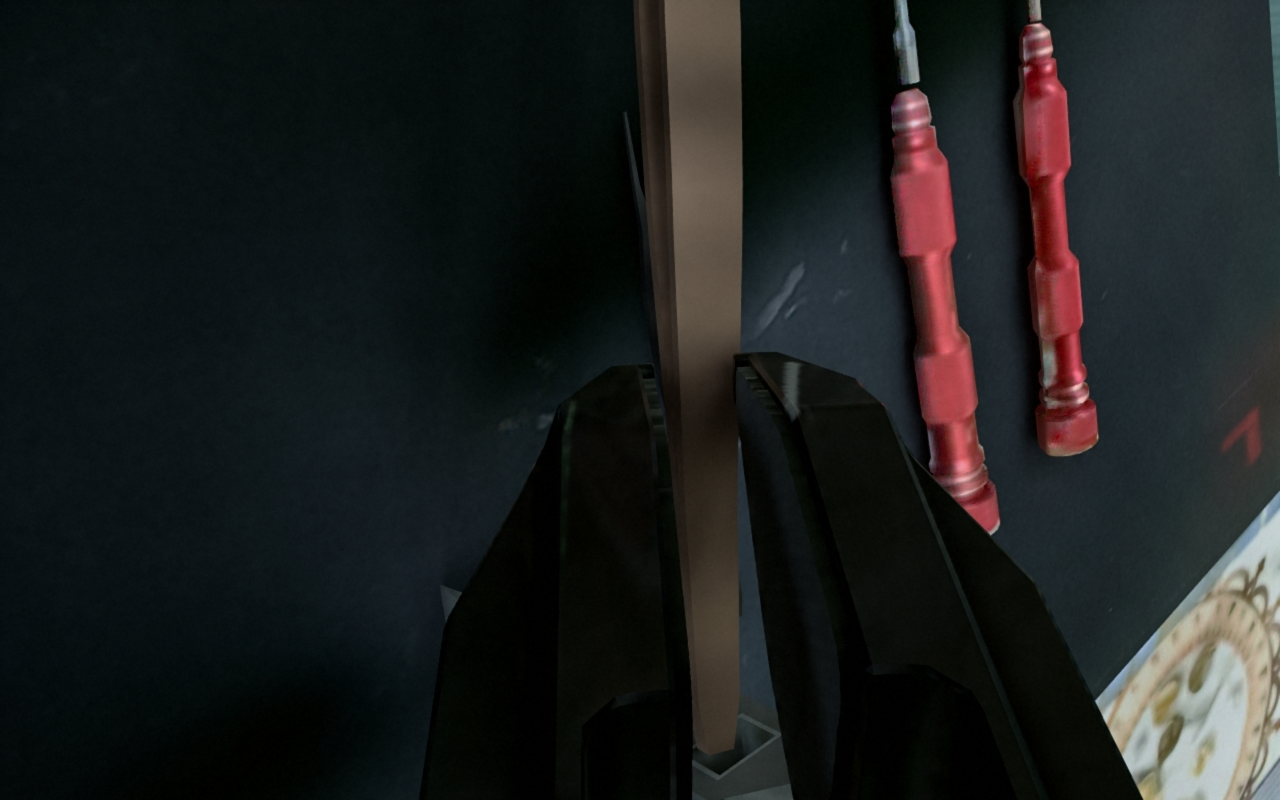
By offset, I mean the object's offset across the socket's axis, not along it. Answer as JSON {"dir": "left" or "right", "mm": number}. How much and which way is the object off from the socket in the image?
{"dir": "left", "mm": 2}
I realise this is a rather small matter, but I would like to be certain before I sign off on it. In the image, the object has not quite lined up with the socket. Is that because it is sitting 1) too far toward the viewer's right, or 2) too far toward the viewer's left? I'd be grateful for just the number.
2
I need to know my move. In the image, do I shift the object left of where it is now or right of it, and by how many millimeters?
Right of it, 2 mm
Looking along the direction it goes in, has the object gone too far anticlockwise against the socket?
No
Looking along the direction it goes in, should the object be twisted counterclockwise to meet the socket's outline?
Yes.
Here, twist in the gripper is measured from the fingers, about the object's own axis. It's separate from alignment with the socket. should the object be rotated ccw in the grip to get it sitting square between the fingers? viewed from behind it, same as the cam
no
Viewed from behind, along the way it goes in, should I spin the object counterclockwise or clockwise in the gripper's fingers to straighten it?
clockwise
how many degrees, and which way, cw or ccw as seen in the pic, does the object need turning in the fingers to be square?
27° cw
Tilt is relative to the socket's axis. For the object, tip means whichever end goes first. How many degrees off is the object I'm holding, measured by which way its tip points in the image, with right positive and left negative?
-2°
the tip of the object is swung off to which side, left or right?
left
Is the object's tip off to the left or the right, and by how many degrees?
The left, 2°
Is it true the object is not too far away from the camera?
Yes
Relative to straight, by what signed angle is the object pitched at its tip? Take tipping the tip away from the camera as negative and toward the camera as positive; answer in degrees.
+14°
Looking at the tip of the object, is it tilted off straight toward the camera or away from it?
Toward
